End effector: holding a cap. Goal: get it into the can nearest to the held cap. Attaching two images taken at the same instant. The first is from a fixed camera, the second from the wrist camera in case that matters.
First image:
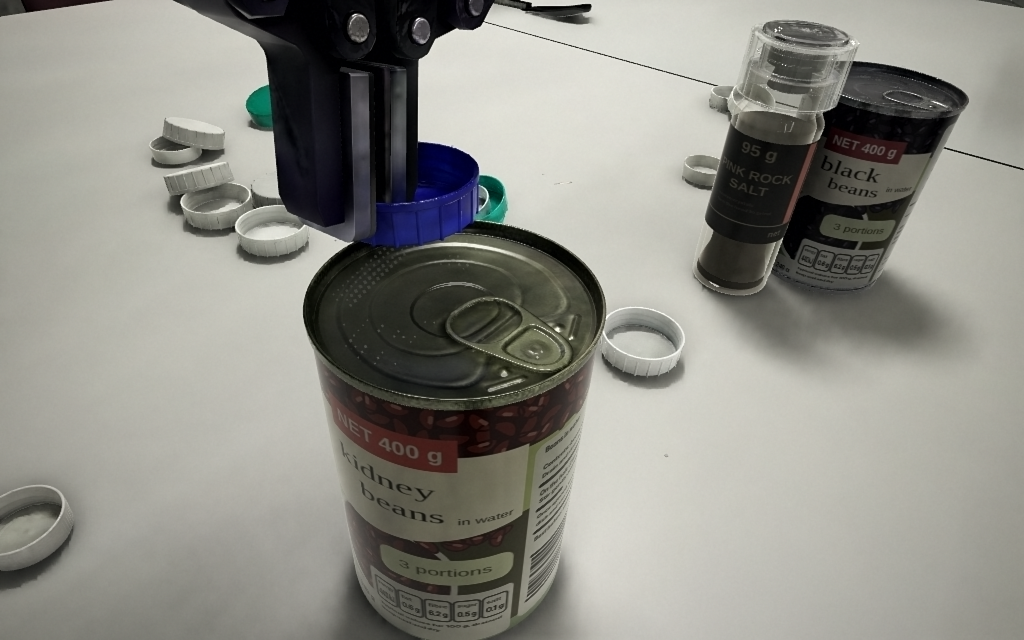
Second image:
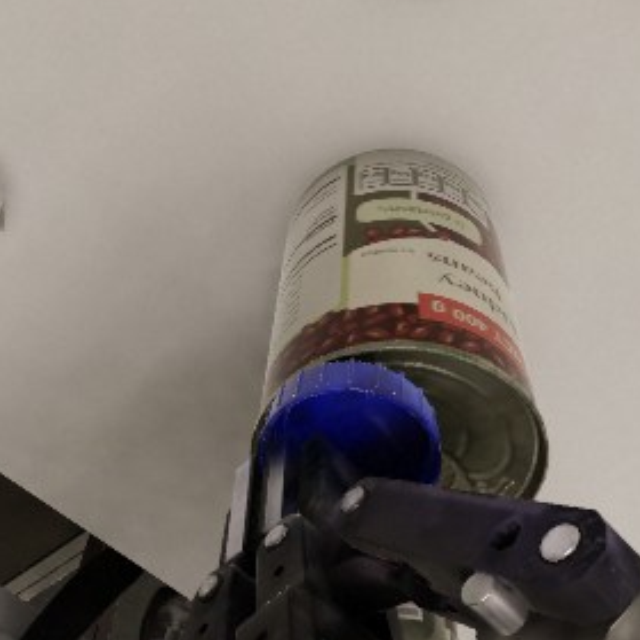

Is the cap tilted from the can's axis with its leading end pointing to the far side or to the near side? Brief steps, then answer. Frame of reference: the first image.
If it were straight, the cap would be seen about 61° from end-on
It's seen about 64° from end-on
Its rear end leans 64 - 61 = 3° to the far side, so its leading end points to the near side
=> Near side
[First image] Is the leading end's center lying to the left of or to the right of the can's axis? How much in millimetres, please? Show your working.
Leading end at (404, 211), can at (457, 293)
Gap along the axis ≈ 11.1 mm
Pushed straight in, it lands at (407, 247)
Its miss has a component of 48.8 px left
Scale that way ≈ 3.83 px/mm
Offset = 48.8 / 3.83 = 12.7 mm
=> Left, 12.7 mm
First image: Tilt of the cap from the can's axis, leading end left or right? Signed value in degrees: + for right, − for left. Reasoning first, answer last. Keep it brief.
Leading end at (404, 211)
10 mm back along its center line: (401, 176)
If it were straight, that would be at (402, 177)
The difference has a component of 1.5 px left
At about 3.98 px/mm, that's 1.5 / 3.98 = 0.4 mm
Its rear end leans asin(0.4 / 10) = 2° that way, so its leading end points right
=> 2
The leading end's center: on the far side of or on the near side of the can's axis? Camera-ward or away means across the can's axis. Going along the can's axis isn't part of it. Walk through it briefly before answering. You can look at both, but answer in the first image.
The first image: leading end at (404, 211), can at (457, 293)
The second image: leading end at (351, 428), can at (397, 467)
Let g be the gap along the axis, d the offset away from the first image's camera, and s the offset to the right in the first image
s ≈ -12.7 mm
In the first image it looks 21.5 mm out along the axis: 0.8 g + 0.59 d + 0.03 s = 21.5
In the second image it looks -8.9 mm out along the axis: 0.7 g - 0.71 d + 0.08 s = -8.9
Solving: g = 11.1 mm, d = 22.0 mm
=> Far side
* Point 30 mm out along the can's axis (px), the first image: (457, 184)
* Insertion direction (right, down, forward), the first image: [-0.05, 0.78, 0.62]
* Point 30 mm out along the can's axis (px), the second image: (400, 560)
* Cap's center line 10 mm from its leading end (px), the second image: (349, 457)
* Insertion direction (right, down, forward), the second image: [0.06, -0.64, 0.76]
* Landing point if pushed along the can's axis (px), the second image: (352, 397)
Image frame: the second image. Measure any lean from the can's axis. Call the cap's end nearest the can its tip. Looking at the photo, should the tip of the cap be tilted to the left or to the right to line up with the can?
To the left.
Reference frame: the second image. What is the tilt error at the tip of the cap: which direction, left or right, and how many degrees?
Right, 2°
